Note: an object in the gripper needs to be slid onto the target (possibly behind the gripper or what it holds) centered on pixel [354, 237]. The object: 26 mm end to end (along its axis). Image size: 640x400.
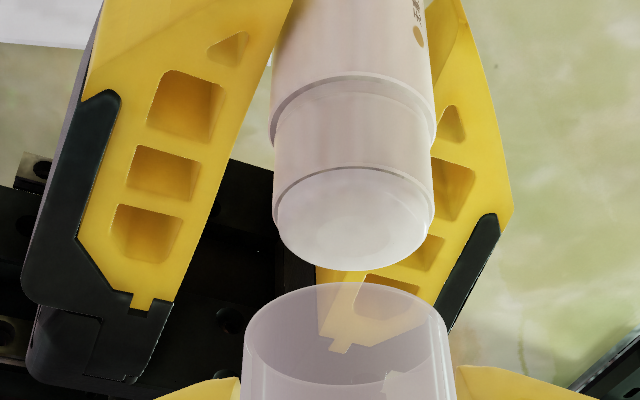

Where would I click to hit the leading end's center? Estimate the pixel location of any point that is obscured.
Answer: (345, 339)
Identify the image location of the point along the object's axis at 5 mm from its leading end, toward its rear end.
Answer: (346, 374)
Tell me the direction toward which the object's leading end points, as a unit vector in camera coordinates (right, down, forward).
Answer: [-0.01, -0.75, 0.66]
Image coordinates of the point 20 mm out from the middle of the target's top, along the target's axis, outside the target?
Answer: (360, 376)
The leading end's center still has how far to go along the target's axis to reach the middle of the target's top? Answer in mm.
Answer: 14.1 mm
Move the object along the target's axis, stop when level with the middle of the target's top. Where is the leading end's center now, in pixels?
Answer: (342, 245)
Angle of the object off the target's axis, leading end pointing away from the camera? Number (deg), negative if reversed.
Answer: 5
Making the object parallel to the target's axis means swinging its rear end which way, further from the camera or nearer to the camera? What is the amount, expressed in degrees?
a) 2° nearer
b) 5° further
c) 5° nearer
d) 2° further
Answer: b
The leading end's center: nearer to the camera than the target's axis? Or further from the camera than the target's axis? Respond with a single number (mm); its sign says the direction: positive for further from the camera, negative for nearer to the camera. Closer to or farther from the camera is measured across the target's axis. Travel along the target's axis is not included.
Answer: 1.9
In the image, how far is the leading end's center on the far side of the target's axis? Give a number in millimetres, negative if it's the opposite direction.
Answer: 1.9
